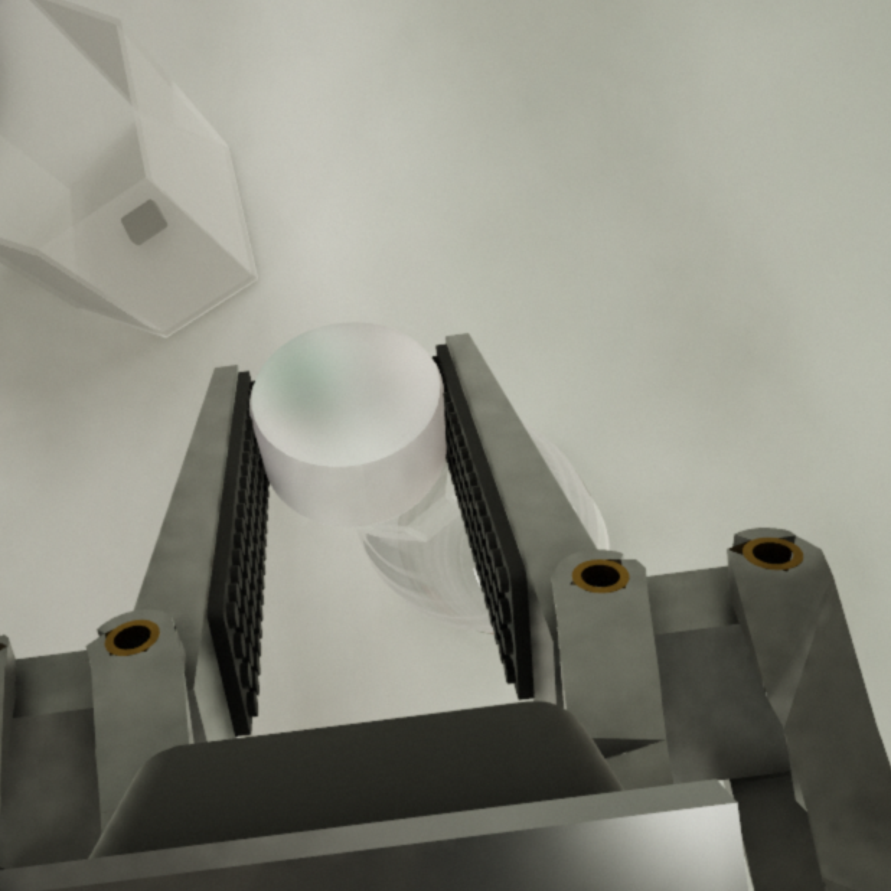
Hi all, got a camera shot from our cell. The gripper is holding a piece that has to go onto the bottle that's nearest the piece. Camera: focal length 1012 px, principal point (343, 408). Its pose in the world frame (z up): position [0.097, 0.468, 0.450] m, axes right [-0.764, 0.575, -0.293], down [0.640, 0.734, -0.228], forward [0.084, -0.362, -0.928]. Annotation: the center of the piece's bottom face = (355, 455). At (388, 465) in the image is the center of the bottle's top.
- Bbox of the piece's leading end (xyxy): [267, 388, 445, 531]
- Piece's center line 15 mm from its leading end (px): (347, 403)
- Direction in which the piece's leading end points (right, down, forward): [0.10, 0.64, 0.76]
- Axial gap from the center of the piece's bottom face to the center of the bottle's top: 12.0 mm
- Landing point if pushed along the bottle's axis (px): (372, 466)
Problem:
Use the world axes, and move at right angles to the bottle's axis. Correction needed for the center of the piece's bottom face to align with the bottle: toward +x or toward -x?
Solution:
-x
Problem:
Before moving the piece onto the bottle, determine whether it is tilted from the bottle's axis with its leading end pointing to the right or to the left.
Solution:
Left
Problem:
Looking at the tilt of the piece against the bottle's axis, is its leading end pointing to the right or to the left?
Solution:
Left
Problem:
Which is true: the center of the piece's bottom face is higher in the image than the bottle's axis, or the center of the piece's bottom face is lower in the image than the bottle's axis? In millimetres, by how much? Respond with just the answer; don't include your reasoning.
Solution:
Lower, 0.2 mm
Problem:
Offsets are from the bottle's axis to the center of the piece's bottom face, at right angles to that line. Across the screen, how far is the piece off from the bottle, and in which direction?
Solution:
3.2 mm to the left
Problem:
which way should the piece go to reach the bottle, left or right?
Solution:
right
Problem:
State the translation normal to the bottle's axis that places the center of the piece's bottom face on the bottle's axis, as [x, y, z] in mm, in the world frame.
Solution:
[-2.6, 1.8, 0.0]
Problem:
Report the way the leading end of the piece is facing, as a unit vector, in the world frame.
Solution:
[0.39, 0.25, -0.88]
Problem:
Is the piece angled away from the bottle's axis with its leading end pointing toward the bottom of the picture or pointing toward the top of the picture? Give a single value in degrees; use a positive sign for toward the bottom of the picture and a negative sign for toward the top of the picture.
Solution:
26
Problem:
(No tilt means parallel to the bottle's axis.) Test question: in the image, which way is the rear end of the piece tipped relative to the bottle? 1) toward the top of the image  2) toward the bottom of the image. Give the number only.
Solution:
1
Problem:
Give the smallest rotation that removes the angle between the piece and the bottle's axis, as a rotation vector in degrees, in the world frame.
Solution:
[-15, 23, 0]
